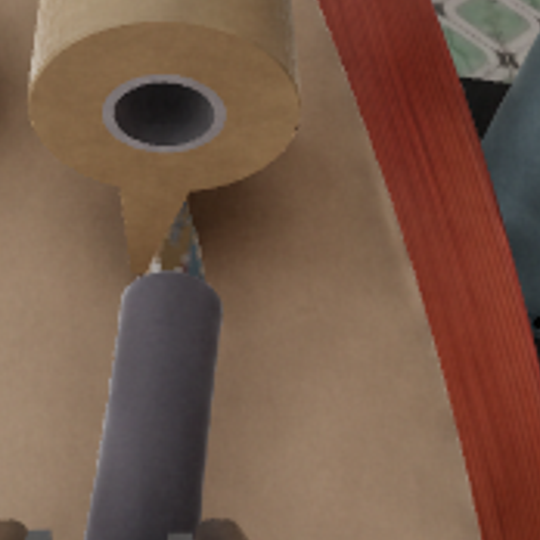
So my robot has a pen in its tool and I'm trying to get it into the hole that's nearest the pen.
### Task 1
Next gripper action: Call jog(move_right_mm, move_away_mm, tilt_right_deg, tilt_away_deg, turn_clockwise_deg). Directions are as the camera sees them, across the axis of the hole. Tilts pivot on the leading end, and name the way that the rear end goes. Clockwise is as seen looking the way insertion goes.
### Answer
jog(-2.9, -1.8, 5, 7, 0)

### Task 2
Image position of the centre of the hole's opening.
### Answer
(164, 115)

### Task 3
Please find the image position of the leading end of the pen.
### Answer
(185, 202)

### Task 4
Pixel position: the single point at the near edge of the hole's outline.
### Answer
(163, 82)

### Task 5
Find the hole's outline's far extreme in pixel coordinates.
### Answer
(164, 146)

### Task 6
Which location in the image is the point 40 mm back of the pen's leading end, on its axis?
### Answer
(150, 474)

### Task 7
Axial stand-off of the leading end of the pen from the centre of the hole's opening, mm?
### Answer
13.9 mm

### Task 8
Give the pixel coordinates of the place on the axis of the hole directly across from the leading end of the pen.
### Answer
(162, 194)

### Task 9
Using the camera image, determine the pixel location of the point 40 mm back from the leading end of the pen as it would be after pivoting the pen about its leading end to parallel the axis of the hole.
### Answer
(182, 492)

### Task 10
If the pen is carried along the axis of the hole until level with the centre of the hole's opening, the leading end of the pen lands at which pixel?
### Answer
(186, 124)
